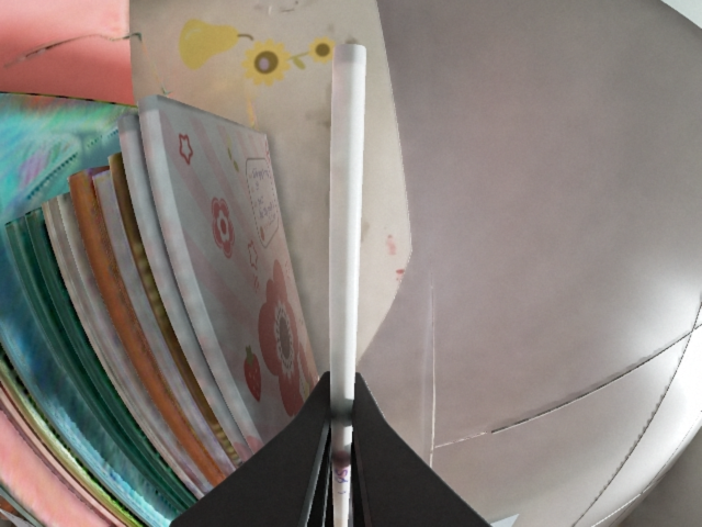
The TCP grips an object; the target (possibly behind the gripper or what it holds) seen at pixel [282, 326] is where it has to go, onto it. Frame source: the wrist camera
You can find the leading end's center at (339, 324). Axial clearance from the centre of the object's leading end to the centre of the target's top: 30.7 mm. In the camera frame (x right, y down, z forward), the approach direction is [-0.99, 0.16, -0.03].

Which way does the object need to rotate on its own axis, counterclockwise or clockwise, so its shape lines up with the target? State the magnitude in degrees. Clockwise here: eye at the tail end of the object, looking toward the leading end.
Clockwise, 2°
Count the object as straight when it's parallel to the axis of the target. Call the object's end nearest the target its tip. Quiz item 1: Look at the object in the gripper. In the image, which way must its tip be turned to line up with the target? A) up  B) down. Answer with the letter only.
B
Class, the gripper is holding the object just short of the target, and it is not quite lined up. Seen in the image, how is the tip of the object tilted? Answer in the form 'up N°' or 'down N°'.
up 11°
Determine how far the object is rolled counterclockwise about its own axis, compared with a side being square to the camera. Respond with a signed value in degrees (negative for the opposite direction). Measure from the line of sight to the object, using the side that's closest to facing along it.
32
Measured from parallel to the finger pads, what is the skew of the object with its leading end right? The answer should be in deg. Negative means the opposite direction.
-90
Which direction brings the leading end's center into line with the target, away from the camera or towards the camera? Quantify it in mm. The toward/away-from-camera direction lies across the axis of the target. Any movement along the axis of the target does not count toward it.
Can't tell exactly from this view: somewhere between 1 mm towards and 12 mm away. A closer look or another angle would help.
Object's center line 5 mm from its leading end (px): (349, 324)
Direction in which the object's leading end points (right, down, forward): [-1.00, -0.03, -0.01]
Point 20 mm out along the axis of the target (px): (319, 321)
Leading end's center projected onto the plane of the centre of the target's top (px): (281, 333)
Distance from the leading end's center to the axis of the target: 6 mm
